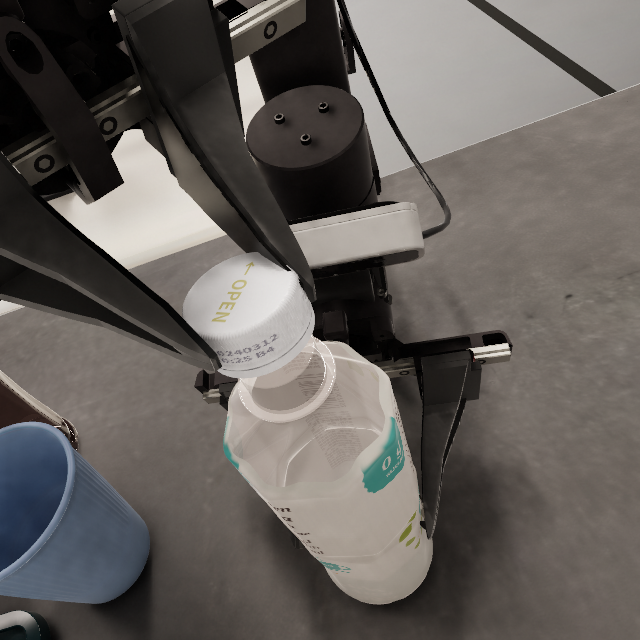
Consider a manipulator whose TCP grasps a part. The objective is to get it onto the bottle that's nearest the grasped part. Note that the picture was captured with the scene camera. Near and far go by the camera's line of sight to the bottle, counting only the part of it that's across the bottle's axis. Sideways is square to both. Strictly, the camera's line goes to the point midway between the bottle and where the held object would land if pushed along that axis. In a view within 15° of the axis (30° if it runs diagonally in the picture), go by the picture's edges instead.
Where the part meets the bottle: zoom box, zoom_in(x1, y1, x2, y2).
zoom_in(170, 260, 370, 460)
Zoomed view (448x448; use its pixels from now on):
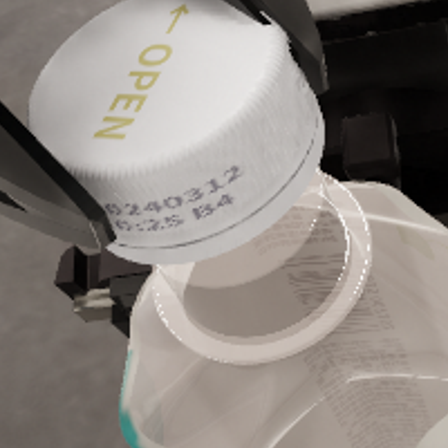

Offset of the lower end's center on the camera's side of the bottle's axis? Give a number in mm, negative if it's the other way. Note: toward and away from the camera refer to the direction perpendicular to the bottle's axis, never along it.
4.6

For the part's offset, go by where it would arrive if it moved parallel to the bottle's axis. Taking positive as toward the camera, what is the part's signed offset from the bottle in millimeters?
+4.6 mm

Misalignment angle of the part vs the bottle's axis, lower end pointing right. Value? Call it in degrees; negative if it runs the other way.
1

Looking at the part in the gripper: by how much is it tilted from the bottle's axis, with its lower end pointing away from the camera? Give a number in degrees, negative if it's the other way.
-6

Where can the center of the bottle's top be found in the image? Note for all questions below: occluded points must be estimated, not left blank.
x=230, y=203

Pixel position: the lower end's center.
x=201, y=161

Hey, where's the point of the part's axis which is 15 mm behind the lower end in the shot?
x=151, y=70

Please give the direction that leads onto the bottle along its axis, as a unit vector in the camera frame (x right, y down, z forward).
[0.22, 0.60, 0.77]

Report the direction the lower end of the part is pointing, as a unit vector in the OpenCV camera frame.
[0.28, 0.66, 0.69]

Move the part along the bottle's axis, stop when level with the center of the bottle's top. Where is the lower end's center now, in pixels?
x=239, y=231
